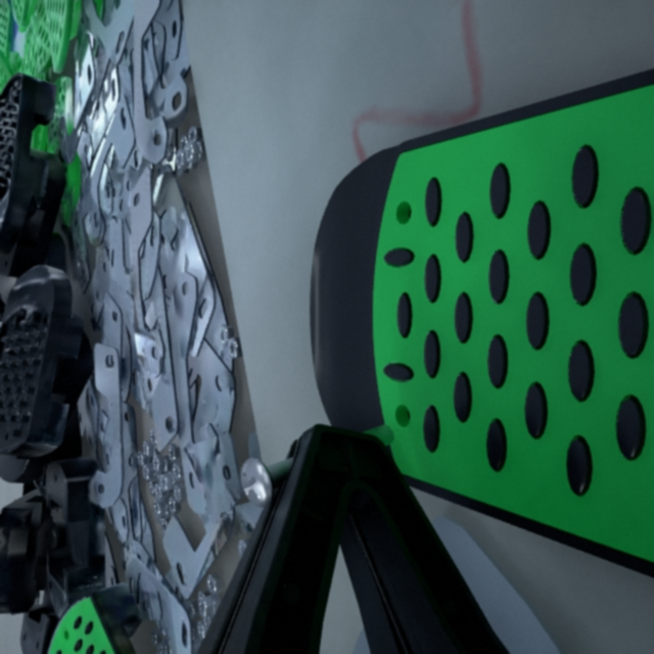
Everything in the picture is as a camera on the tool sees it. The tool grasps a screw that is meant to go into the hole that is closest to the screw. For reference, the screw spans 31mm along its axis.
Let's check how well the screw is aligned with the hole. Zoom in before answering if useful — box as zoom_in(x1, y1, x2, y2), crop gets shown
zoom_in(200, 260, 470, 530)
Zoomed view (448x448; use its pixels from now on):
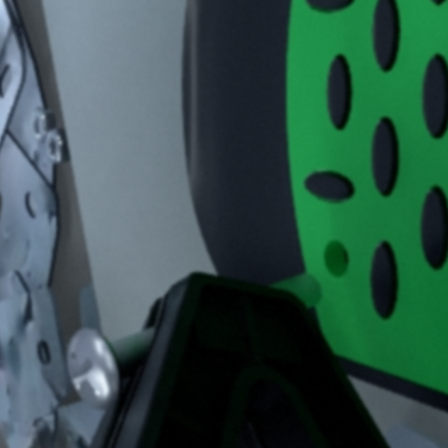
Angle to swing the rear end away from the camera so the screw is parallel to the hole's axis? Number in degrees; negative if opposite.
5
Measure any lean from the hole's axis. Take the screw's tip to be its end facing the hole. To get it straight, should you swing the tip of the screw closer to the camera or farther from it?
closer
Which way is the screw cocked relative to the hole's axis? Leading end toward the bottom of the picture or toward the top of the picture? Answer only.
Up
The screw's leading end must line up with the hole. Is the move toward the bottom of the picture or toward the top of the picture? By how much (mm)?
3.0 mm up
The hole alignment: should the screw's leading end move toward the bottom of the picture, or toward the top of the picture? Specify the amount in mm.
3.0 mm up
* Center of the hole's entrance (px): x=336, y=258
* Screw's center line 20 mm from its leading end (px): x=171, y=340
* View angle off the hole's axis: 50 degrees
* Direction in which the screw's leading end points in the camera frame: [0.75, -0.15, 0.64]
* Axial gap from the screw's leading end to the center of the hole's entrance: 4.5 mm
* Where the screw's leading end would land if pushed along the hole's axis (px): x=339, y=284
